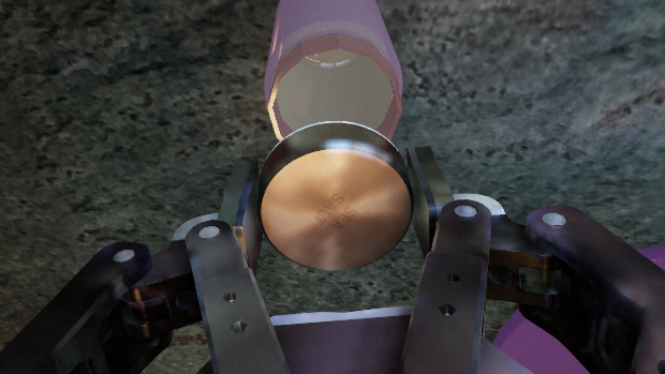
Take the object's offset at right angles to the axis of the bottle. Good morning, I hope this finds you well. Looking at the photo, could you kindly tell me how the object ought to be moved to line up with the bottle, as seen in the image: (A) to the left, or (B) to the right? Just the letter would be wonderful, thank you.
B

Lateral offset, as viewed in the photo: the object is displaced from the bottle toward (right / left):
Left

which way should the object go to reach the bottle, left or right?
right

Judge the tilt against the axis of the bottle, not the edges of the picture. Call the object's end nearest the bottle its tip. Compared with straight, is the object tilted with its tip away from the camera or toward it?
It's tilted with its tip toward the camera.

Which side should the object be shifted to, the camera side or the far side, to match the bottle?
The camera side, 23.7 mm.
